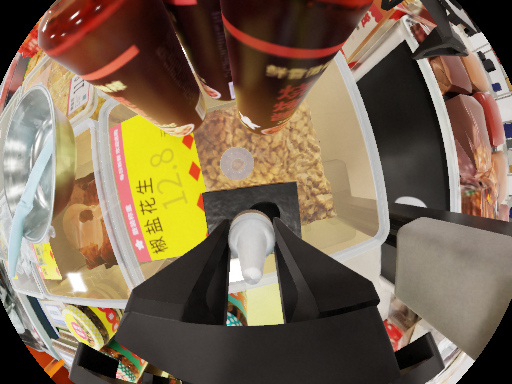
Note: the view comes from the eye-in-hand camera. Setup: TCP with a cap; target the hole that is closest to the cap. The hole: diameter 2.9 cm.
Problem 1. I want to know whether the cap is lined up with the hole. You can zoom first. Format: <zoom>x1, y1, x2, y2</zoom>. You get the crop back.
<zoom>160, 140, 300, 280</zoom>
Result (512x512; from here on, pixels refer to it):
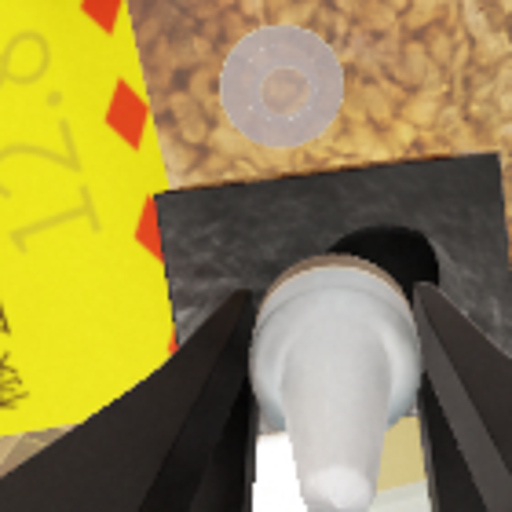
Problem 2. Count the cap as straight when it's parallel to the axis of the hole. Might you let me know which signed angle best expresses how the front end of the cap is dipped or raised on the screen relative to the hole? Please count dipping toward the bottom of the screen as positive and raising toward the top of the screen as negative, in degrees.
-4.2°
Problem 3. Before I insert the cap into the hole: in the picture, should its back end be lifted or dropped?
Lifted
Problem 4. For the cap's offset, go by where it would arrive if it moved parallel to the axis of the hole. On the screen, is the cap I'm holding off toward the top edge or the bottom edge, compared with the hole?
bottom
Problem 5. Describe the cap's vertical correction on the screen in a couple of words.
Move it up
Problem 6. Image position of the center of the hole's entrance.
(385, 303)
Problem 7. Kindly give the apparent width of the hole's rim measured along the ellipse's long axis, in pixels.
158
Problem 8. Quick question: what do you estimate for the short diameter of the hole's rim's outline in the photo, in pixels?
152
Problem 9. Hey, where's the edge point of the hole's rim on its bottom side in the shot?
(384, 378)
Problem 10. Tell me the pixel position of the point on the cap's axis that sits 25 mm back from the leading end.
(336, 382)
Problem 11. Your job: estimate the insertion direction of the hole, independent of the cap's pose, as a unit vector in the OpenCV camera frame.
[-0.04, -0.05, 1.00]
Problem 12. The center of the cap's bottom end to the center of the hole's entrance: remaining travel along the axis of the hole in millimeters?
Unclear from nearly end-on: probably 0 to 9 mm. A look from the side would settle it.
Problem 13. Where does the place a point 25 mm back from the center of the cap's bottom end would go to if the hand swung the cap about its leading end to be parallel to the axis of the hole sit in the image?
(337, 371)
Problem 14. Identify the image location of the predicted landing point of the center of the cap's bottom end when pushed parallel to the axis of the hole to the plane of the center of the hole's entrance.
(334, 324)
